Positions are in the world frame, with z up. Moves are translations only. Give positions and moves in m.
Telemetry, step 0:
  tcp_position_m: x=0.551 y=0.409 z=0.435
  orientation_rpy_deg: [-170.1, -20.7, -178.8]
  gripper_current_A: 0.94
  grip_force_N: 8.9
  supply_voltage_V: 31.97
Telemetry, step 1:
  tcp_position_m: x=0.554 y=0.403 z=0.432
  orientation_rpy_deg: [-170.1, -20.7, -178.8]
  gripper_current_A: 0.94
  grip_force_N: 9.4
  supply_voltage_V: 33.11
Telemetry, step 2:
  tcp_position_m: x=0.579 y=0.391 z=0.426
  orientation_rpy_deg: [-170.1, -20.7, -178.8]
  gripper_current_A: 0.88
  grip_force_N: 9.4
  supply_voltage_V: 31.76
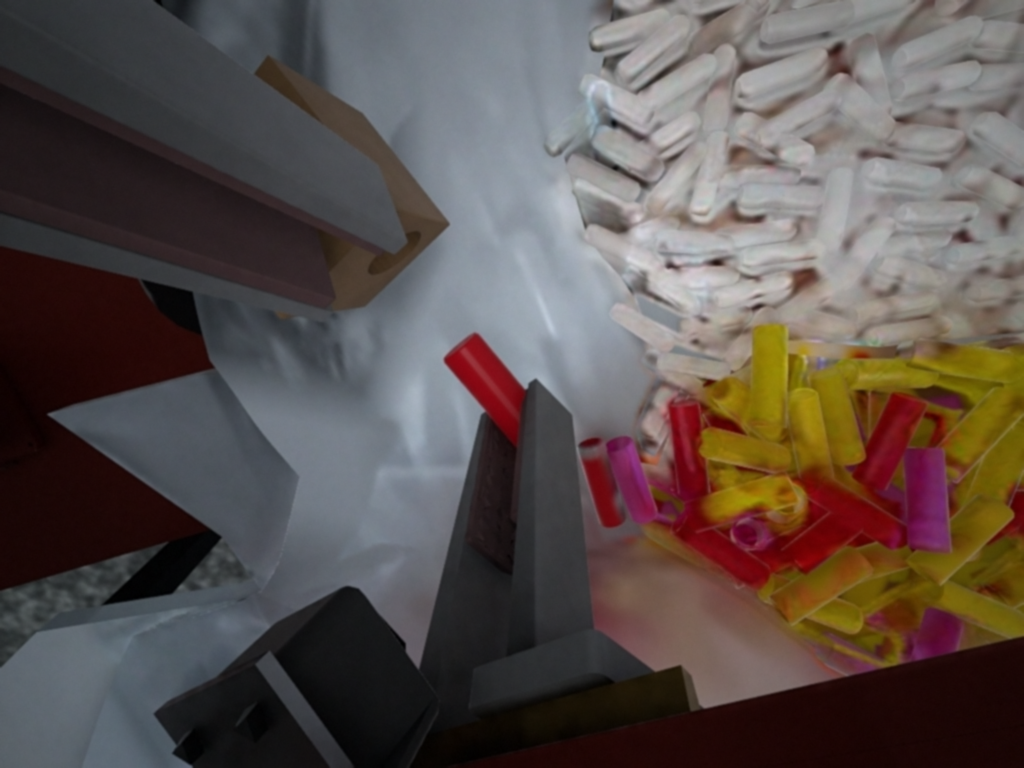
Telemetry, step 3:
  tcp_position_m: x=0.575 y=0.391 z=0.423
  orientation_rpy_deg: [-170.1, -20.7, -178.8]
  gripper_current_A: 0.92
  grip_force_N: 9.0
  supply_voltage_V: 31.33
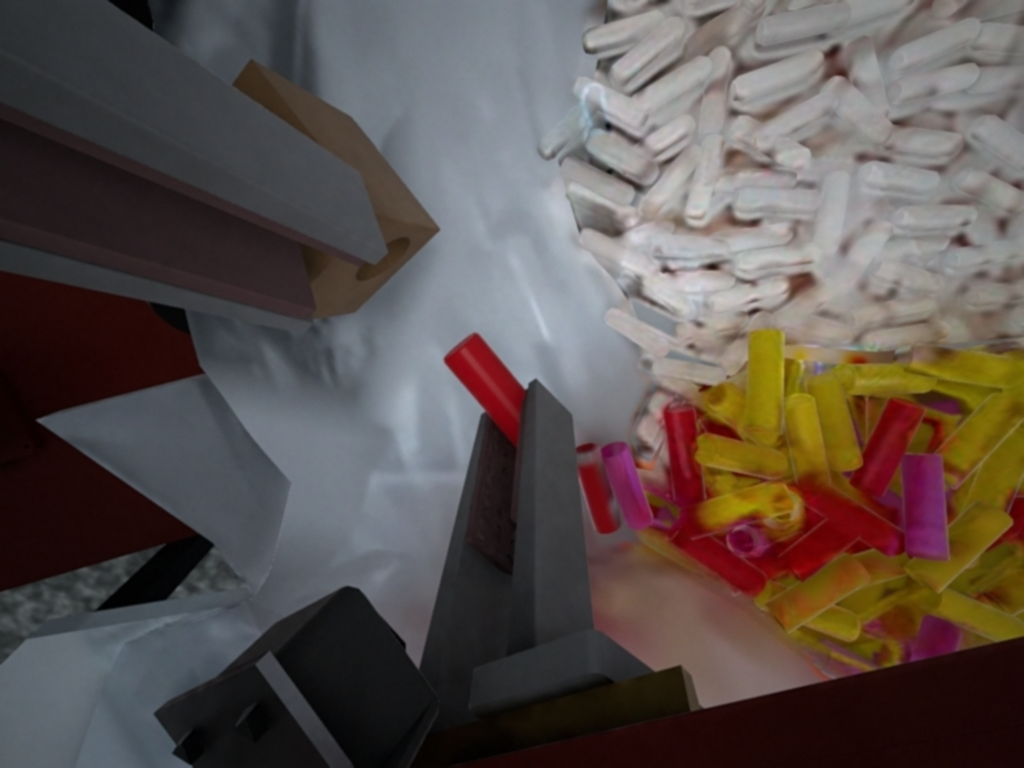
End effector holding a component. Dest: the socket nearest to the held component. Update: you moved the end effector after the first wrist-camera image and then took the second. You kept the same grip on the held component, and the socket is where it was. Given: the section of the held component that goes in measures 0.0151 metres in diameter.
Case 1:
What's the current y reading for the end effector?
0.391 m

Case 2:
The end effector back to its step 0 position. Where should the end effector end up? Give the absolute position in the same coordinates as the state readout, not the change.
x=0.551 y=0.409 z=0.435

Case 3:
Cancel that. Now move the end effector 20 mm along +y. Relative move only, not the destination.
x=0.000 y=0.020 z=0.000
